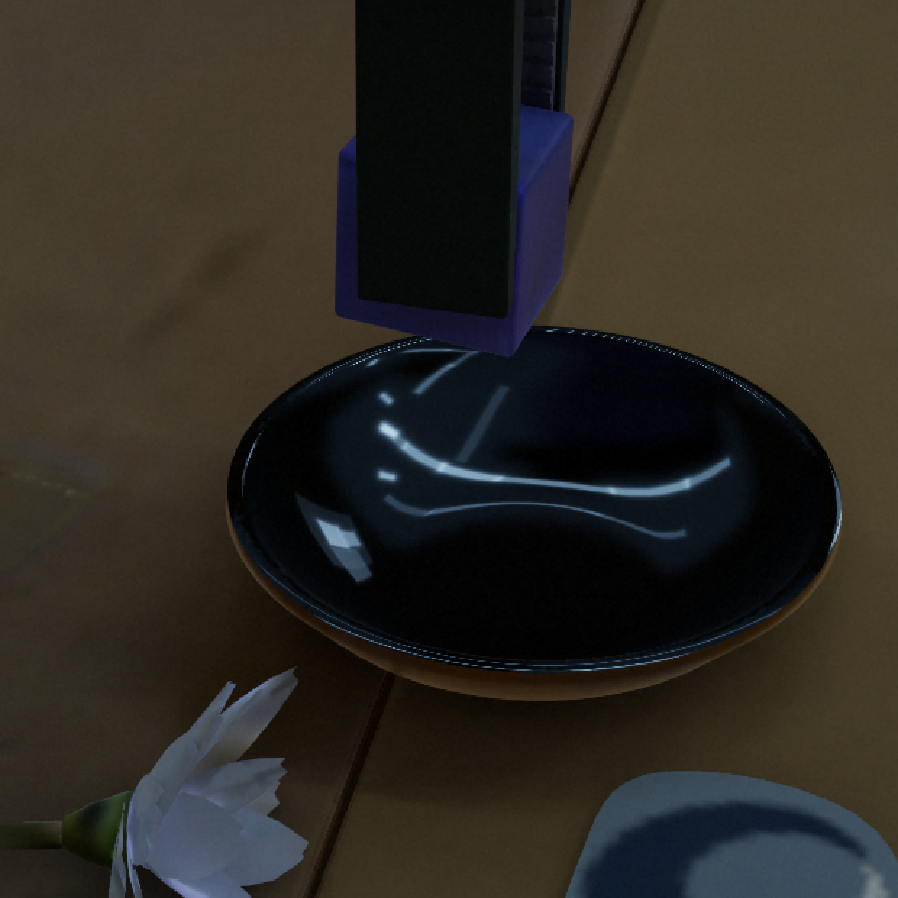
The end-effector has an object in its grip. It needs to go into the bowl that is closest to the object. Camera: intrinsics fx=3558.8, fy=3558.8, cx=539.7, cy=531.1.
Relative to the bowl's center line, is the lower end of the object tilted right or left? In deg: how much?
0.1 degrees left
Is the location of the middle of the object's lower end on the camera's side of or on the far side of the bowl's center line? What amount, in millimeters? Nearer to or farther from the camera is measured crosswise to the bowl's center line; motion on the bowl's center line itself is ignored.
8.0 mm to the far side
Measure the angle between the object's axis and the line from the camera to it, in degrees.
59.3
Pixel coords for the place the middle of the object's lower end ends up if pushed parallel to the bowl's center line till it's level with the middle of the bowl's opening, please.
[446, 451]
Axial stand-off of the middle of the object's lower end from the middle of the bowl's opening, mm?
29.4 mm
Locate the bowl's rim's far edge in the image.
[540, 329]
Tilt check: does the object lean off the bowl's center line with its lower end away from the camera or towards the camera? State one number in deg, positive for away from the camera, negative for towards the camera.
-0.6
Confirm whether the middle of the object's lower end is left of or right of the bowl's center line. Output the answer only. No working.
Left
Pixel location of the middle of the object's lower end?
[453, 298]
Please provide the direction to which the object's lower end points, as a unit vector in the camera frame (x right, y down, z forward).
[-0.05, 0.82, 0.56]
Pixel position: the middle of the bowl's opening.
[535, 483]
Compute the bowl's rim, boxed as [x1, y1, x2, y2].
[246, 331, 823, 657]
